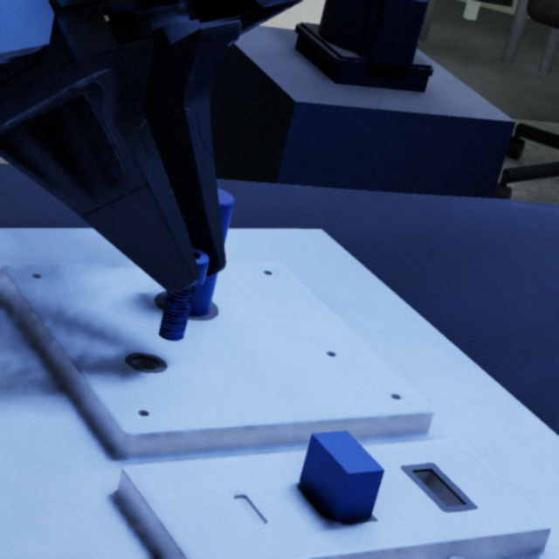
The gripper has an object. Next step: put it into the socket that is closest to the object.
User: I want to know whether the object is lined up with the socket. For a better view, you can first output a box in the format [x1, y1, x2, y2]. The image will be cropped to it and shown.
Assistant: [120, 280, 250, 410]
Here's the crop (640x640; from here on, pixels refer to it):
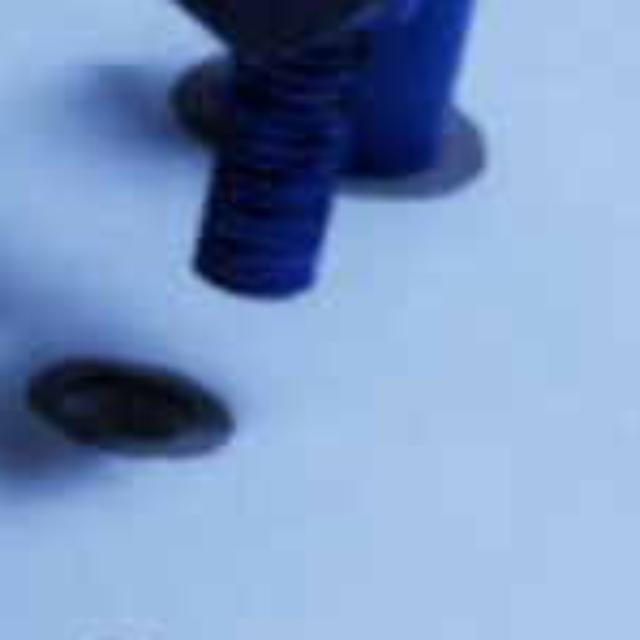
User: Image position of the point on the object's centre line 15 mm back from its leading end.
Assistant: [300, 62]
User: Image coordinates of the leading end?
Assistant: [252, 273]
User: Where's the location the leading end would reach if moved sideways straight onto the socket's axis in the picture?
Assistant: [156, 287]
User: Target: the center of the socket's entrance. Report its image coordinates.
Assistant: [130, 407]
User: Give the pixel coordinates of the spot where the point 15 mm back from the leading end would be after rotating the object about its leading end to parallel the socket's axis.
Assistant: [298, 62]
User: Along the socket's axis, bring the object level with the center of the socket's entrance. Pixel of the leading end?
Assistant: [226, 392]
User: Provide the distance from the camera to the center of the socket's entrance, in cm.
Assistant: 49.3 cm
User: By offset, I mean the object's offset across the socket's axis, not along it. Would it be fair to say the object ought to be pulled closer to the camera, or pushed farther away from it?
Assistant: pulled
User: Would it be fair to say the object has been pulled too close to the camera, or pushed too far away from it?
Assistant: pushed
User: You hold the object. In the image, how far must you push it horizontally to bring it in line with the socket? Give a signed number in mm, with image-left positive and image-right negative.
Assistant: +6 mm
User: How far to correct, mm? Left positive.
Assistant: 6 mm
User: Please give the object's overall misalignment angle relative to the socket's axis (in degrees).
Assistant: 1°
